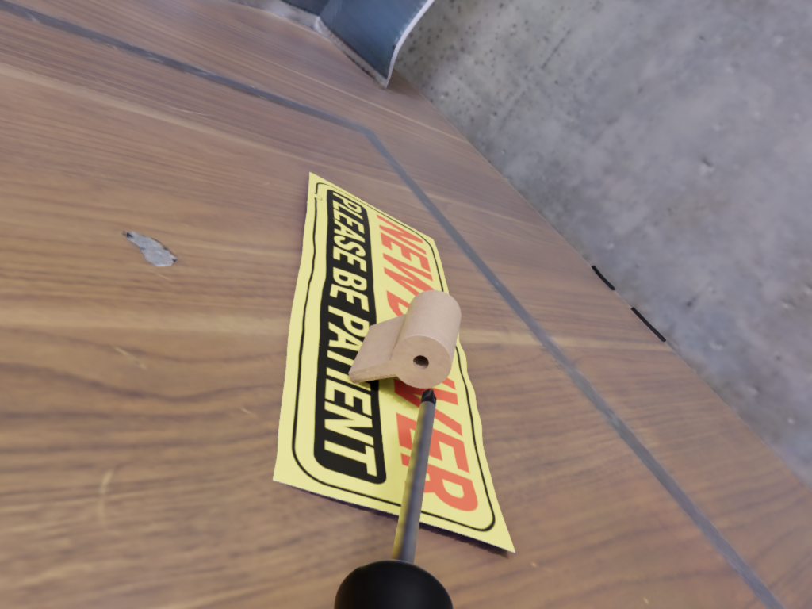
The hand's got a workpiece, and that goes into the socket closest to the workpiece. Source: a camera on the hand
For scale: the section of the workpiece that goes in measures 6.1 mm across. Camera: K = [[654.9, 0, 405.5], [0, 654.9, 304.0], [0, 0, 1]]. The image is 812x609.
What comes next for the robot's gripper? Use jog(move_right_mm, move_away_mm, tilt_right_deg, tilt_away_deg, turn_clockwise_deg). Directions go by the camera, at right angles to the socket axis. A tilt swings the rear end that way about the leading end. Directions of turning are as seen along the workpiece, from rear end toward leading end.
jog(-6.6, 1.7, -2, 4, 0)
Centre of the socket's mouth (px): [420, 362]
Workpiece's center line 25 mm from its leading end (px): [424, 423]
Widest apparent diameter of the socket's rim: 16 px
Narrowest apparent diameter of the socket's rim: 14 px
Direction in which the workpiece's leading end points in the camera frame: [0.12, -0.36, 0.93]
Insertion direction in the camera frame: [0.16, -0.42, 0.89]
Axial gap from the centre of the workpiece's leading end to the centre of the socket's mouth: 21.0 mm
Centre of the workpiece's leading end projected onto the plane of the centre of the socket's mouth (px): [436, 363]
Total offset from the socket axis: 6.8 mm
